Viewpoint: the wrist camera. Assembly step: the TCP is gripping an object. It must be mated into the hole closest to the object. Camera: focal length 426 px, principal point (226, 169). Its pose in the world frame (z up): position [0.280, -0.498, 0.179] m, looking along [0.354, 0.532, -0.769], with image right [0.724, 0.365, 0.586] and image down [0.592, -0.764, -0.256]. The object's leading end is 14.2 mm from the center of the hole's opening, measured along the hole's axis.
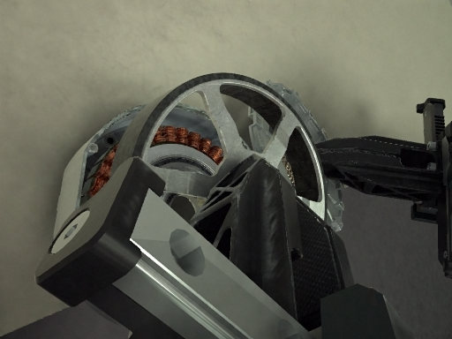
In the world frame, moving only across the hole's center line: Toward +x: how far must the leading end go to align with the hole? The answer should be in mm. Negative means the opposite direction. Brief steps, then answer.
Move toward the bottom of the picture ≈ 2.3 mm, along [0.78, -0.62, 0.00]
Move away from the viewer ≈ 0.2 mm, along [0.62, 0.78, 0.00]
x: 2.3 × 0.78 + 0.2 × 0.62 = 1.9 mm
So: 1.9
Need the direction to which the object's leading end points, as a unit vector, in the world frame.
[-0.09, 0.12, -0.99]
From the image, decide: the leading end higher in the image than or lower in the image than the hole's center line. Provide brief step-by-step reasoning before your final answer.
Leading end at (203, 199), hole at (186, 211)
Gap along the axis ≈ 14.2 mm
Pushed straight in, it lands at (184, 206)
Its miss has a component of 5.5 px toward the top of the picture
Scale that way ≈ 2.42 px/mm
Offset = 5.5 / 2.42 = 2.3 mm
So: higher
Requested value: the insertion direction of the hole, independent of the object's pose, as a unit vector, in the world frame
[0.00, 0.00, -1.00]
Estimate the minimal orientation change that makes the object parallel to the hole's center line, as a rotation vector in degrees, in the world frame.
[-7, -5, 0]
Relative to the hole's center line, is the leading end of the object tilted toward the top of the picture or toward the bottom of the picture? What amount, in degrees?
8° up
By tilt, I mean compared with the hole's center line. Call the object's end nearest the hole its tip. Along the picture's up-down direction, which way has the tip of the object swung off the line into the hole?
Upward
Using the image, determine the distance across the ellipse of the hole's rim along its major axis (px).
36
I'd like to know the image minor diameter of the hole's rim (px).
31
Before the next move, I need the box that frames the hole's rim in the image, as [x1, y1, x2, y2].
[170, 194, 201, 229]
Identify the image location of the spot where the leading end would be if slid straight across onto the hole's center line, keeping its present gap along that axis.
(205, 205)
